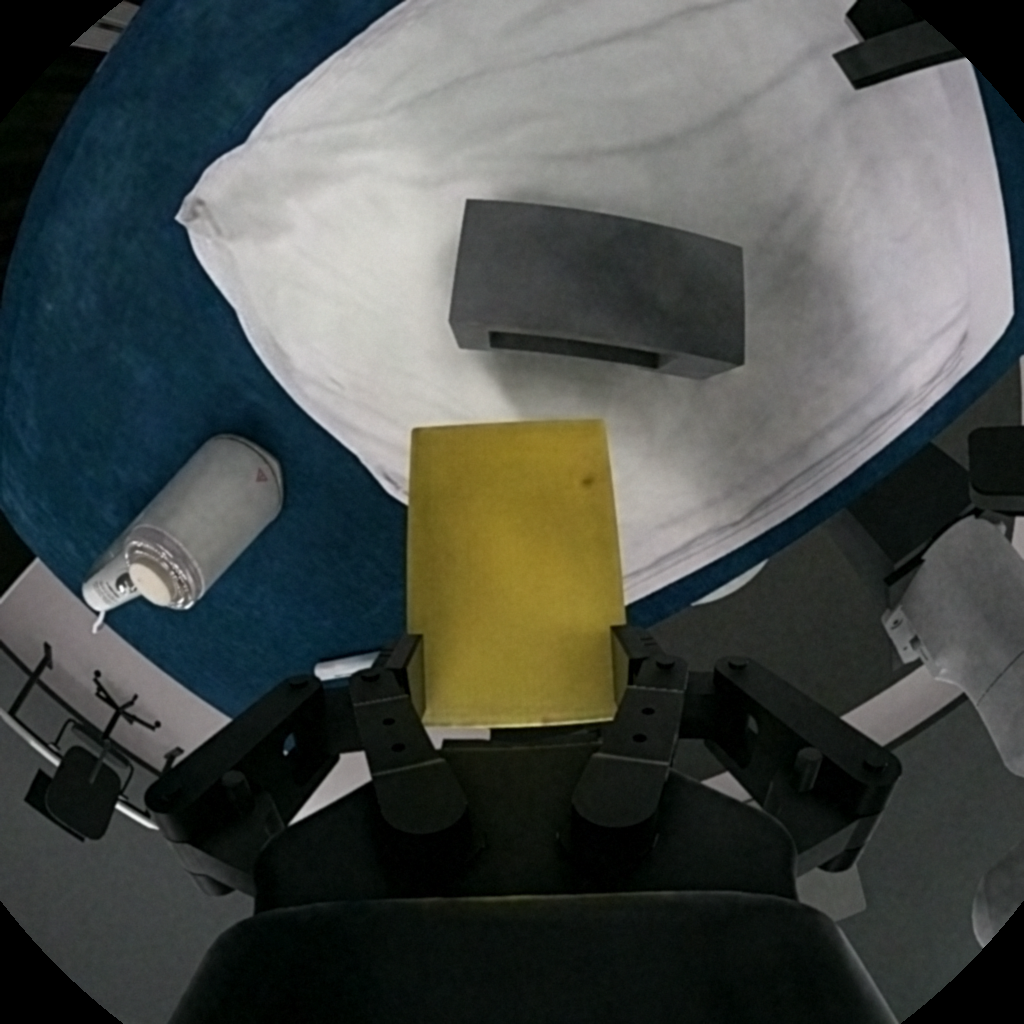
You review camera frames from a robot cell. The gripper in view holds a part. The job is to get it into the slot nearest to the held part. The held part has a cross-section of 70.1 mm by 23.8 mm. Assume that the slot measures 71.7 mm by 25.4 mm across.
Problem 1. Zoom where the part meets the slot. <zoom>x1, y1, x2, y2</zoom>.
<zoom>200, 240, 810, 850</zoom>
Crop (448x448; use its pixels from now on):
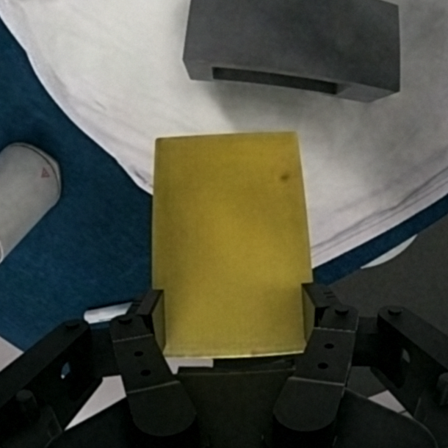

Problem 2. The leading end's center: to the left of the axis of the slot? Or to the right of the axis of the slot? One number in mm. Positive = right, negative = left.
-24.9

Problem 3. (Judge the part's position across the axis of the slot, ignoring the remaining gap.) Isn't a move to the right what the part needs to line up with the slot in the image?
Yes

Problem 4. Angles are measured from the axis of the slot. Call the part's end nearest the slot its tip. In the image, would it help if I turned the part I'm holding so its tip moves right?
Yes

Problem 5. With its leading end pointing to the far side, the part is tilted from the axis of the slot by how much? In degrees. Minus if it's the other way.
23

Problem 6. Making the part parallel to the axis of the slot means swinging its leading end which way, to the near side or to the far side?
Near side

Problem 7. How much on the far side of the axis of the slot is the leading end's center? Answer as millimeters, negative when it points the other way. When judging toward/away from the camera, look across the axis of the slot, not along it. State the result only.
-1.8

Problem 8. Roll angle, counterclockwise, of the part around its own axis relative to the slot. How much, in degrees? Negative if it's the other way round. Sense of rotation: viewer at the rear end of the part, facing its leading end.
3

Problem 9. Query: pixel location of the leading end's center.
(226, 143)

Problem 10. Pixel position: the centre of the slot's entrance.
(280, 80)

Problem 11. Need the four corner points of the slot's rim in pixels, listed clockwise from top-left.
(211, 66), (352, 85), (335, 94), (213, 79)

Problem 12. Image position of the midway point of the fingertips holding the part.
(233, 300)

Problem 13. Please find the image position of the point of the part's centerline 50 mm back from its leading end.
(230, 239)

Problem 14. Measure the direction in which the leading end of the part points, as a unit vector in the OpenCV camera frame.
[-0.04, -0.96, 0.28]

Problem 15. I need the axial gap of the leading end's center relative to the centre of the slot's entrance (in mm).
36.6 mm

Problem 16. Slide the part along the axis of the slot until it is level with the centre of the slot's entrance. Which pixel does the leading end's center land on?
(233, 75)
